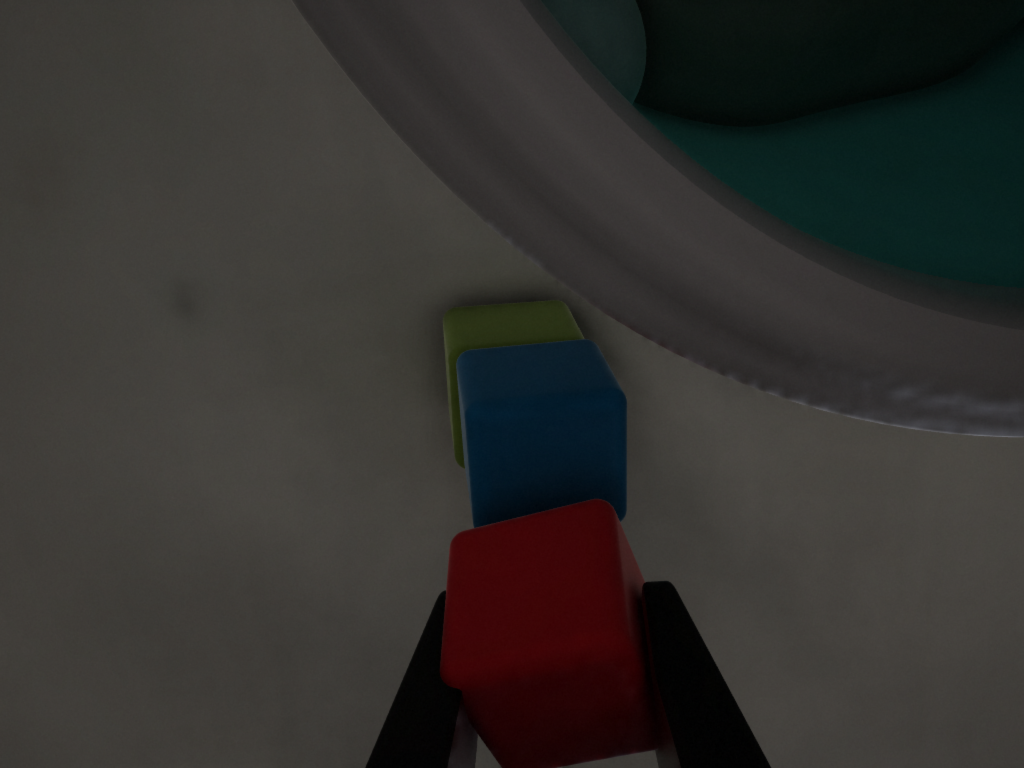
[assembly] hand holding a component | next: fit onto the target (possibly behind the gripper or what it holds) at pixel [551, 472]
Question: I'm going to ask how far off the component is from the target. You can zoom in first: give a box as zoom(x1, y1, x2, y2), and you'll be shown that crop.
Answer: zoom(300, 218, 850, 768)
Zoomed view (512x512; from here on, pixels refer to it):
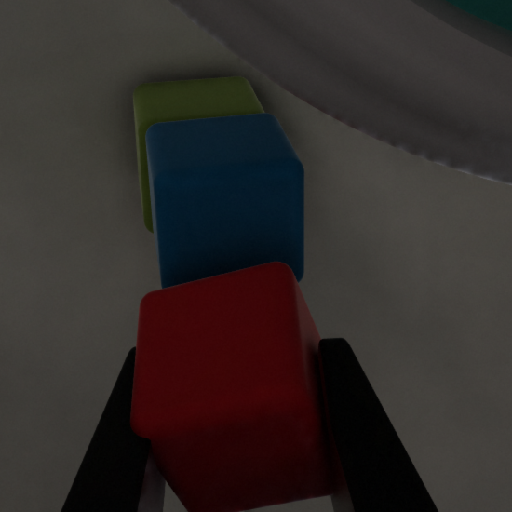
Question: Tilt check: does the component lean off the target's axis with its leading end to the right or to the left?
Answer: Right
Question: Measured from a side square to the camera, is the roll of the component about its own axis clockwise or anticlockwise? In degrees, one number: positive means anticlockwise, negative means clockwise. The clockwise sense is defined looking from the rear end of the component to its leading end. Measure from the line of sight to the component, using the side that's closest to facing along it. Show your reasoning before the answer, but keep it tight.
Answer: Across its leading end, its midline runs from (167, 338) to (308, 305)
Square to the camera, that would run from (162, 324) to (311, 319)
So it's rolled about 17° anticlockwise
So: 17
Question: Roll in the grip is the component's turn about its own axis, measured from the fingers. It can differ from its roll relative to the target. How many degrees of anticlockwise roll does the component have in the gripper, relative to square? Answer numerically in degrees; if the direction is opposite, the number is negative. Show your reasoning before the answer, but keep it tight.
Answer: Across its leading end, its midline runs from (167, 338) to (308, 305)
Square in the fingers, that would run from (162, 325) to (311, 318)
So it's rolled about 15° anticlockwise
So: 15
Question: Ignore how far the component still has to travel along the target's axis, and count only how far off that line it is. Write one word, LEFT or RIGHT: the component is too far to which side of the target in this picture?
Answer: LEFT
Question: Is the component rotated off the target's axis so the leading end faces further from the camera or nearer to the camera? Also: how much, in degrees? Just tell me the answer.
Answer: Nearer, 12 deg
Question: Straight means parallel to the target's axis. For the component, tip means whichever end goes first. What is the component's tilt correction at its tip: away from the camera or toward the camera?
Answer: The tip needs 12° away from the camera.
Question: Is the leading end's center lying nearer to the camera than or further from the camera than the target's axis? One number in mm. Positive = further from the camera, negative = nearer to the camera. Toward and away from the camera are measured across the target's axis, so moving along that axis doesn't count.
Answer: 7.2
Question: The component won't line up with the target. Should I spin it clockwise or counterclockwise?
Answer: Spin it 18° clockwise.
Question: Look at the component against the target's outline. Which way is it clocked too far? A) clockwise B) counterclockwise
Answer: B
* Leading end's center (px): (236, 322)
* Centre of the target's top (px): (233, 237)
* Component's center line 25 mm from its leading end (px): (241, 460)
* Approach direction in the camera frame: [-0.12, -0.41, 0.90]
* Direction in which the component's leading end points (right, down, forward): [0.01, -0.62, 0.78]
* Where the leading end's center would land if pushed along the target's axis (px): (223, 276)
